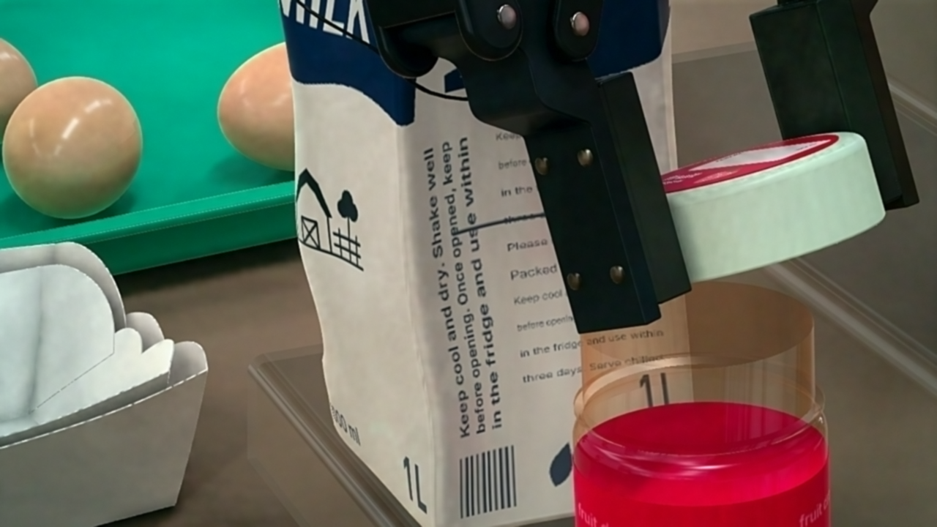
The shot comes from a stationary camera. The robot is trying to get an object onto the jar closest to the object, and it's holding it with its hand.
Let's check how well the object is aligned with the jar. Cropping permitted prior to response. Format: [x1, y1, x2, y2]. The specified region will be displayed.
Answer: [417, 7, 937, 527]
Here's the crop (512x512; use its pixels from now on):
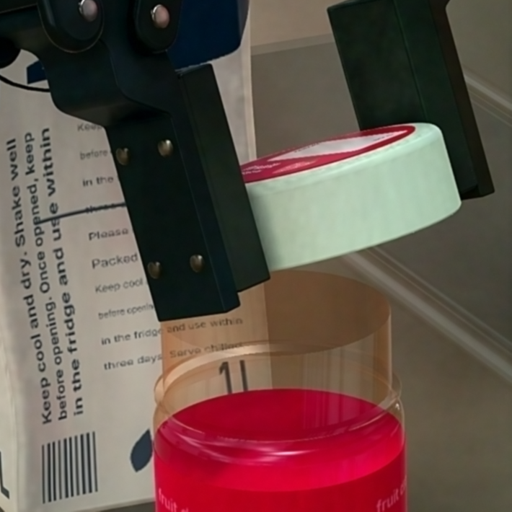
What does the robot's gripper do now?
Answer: Tilt the object's top 13° to the right and 13° toward the viewer, pivoting on its leading end. Shift the object 12 mm to the left and 11 mm toward the viewer. Then push it straight on.
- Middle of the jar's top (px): (275, 310)
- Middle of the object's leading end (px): (331, 239)
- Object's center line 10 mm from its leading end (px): (319, 192)
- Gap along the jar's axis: 11 mm
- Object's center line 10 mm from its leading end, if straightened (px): (330, 193)
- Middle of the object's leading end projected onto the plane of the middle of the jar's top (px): (333, 287)
